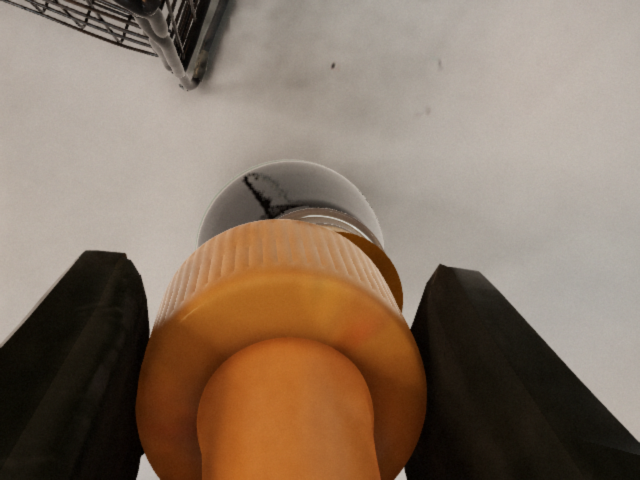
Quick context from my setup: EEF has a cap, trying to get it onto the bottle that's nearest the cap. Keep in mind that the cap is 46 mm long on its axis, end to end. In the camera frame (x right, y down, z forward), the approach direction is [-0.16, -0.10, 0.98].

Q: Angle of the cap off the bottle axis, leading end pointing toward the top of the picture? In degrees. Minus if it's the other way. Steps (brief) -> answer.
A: Leading end at (278, 332)
20 mm back along its center line: (286, 415)
If it were straight, that would be at (295, 385)
The difference has a component of 30.0 px toward the bottom of the picture
At about 9.79 px/mm, that's 30.0 / 9.79 = 3.1 mm
Its back end leans asin(3.1 / 20) = 9° that way, so its leading end points toward the top of the picture
Final answer: 9
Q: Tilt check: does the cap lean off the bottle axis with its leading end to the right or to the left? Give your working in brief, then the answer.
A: Leading end at (278, 332)
20 mm back along its center line: (286, 415)
If it were straight, that would be at (295, 385)
The difference has a component of 9.6 px to the left
At about 10.11 px/mm, that's 9.6 / 10.11 = 0.9 mm
Its back end leans asin(0.9 / 20) = 3° that way, so its leading end points to the right
Final answer: Right
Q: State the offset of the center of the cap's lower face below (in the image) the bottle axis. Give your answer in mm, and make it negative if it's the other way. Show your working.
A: Leading end at (278, 332), bottle at (333, 303)
Gap along the axis ≈ 20.3 mm
Pushed straight on, it lands at (268, 300)
Its miss has a component of 5.0 px toward the top of the picture
Scale that way ≈ 5.71 px/mm
Offset = 5.0 / 5.71 = 0.9 mm
Final answer: -0.9
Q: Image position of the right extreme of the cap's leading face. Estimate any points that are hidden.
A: (393, 329)
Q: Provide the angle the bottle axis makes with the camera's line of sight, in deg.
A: 16 deg
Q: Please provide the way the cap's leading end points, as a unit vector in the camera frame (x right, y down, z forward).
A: [-0.11, -0.25, 0.96]
